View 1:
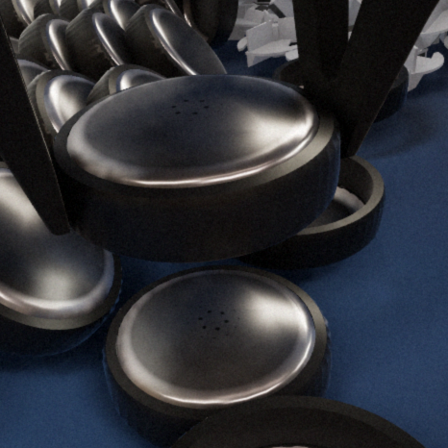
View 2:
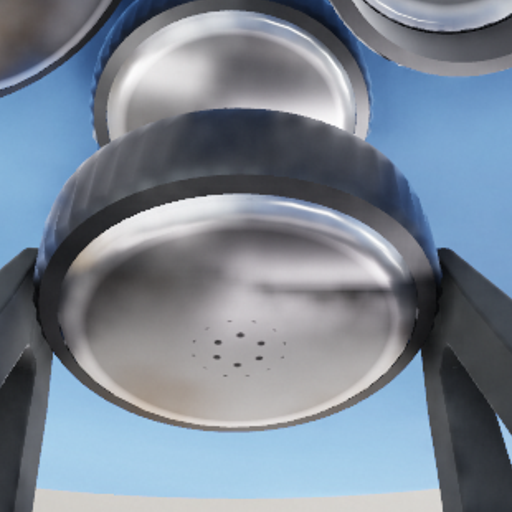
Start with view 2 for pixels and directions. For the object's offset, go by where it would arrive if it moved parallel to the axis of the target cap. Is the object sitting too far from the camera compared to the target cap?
No

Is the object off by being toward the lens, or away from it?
Toward the lens, 2 mm.

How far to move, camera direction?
2 mm away from the camera.
